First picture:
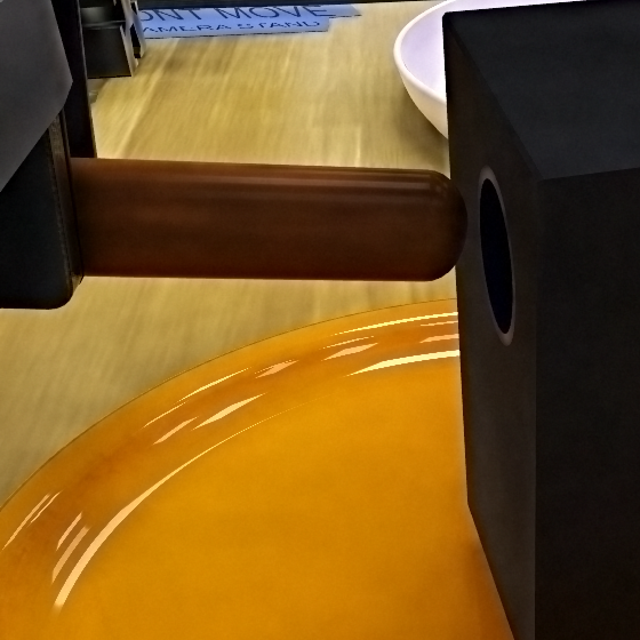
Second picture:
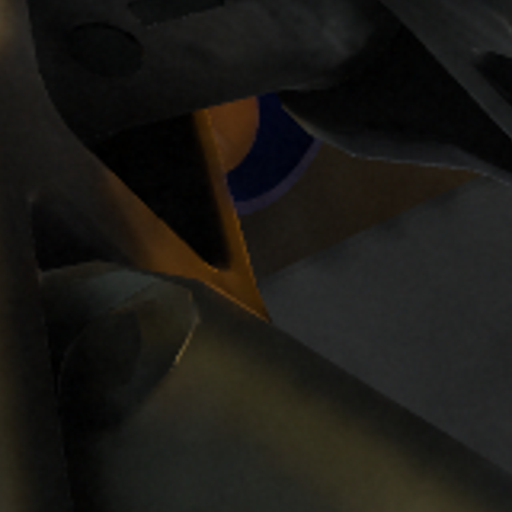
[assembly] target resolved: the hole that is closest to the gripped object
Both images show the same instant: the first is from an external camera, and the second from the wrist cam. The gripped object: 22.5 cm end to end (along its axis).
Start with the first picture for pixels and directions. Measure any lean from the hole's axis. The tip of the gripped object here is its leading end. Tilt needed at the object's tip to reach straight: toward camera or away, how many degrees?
Away, 3.9°
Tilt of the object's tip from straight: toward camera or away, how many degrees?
Toward, 3.9°
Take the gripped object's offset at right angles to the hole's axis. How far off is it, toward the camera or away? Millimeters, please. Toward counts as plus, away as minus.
+3.2 mm
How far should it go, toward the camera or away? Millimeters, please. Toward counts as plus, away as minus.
-3.2 mm
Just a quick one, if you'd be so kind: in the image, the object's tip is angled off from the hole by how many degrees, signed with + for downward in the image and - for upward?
+9.6°
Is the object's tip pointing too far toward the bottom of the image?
Yes
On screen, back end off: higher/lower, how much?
Higher, 9.6°
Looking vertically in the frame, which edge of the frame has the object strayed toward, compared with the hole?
The top edge
